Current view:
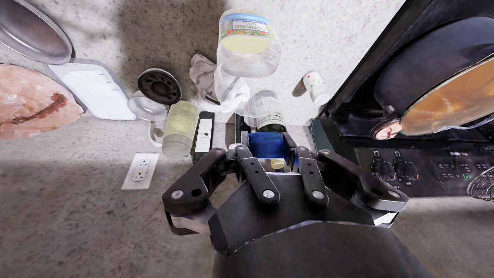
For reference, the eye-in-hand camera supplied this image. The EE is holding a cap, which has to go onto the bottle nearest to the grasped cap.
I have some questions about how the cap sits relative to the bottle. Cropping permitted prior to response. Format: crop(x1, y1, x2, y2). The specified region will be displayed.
crop(220, 90, 320, 190)
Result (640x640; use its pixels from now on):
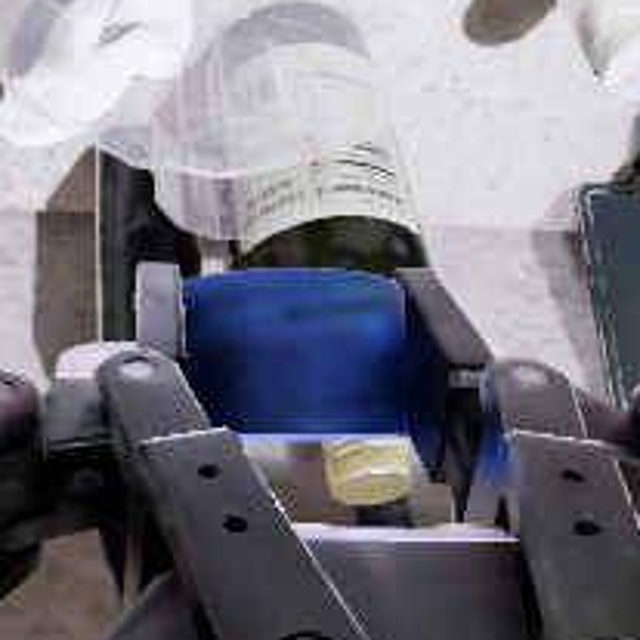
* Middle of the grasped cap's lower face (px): (283, 290)
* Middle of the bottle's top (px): (245, 183)
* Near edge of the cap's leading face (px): (273, 266)
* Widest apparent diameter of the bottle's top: 185 px
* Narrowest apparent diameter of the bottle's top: 122 px
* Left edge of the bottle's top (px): (154, 197)
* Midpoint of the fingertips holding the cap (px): (278, 316)
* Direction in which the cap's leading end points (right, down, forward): [0.01, -0.99, 0.16]
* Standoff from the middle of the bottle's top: 27.3 mm
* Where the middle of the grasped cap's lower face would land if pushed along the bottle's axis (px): (265, 177)
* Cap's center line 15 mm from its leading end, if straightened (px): (294, 362)
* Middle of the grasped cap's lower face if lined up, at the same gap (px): (261, 296)

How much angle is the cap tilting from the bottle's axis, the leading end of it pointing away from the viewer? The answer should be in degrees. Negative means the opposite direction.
-24

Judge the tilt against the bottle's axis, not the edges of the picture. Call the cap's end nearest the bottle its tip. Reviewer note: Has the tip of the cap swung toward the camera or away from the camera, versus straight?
The tip has swung 24° toward the camera.

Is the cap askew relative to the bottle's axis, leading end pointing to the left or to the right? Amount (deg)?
Right, 8°

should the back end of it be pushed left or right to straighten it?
right

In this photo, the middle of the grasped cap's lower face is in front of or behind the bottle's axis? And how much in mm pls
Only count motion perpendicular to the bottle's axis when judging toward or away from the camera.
In front, 0.7 mm
